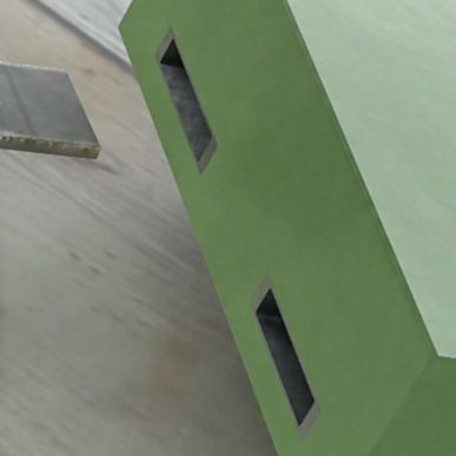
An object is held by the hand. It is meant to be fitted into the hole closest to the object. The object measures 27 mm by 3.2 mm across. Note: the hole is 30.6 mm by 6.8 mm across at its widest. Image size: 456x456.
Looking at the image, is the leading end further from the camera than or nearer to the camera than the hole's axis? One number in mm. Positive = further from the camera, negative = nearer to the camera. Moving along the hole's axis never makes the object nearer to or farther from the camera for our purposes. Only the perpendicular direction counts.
12.3

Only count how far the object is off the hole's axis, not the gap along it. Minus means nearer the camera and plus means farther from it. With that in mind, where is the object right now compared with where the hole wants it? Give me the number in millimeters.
+12.3 mm

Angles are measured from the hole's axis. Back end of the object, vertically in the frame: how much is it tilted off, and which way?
3°, down

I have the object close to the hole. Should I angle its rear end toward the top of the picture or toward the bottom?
Top

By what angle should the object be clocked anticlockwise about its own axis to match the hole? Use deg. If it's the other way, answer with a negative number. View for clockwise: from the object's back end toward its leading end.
-6

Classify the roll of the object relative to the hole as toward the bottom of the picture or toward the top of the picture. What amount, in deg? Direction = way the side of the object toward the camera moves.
up, 6°

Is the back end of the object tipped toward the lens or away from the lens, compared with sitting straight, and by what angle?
Away from the lens, 3°

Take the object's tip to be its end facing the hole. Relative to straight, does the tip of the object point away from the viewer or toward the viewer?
toward
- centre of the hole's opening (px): (185, 99)
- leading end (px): (81, 114)
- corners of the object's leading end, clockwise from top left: (66, 69), (102, 147), (97, 160), (61, 82)
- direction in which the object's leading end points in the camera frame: [0.87, 0.08, 0.48]
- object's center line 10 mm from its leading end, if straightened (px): (36, 106)
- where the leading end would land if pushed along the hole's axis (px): (151, 127)
